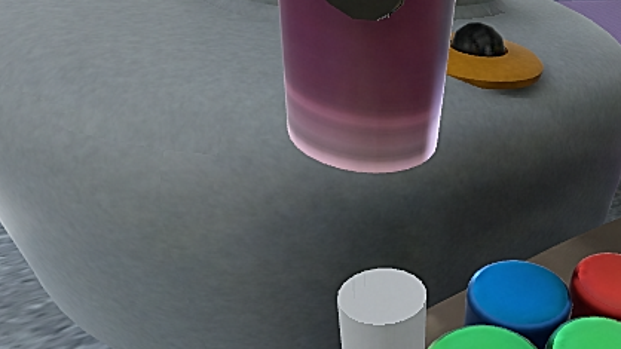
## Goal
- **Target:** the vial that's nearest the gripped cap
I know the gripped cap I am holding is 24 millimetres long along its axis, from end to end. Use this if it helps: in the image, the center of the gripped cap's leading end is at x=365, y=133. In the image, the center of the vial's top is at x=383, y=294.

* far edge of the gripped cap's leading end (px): x=365, y=99
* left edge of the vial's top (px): x=337, y=297
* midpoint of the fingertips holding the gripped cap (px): x=436, y=4
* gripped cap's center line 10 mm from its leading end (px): x=368, y=53
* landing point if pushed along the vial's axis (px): x=372, y=291
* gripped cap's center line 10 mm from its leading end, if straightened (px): x=362, y=49
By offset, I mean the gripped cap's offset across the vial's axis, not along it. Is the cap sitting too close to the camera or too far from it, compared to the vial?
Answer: Too far
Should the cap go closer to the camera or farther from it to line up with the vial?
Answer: Closer
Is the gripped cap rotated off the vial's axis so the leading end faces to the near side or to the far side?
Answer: far side
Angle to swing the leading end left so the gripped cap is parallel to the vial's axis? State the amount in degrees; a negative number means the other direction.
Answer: -4
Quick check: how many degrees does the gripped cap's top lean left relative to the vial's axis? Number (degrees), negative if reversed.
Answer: -4
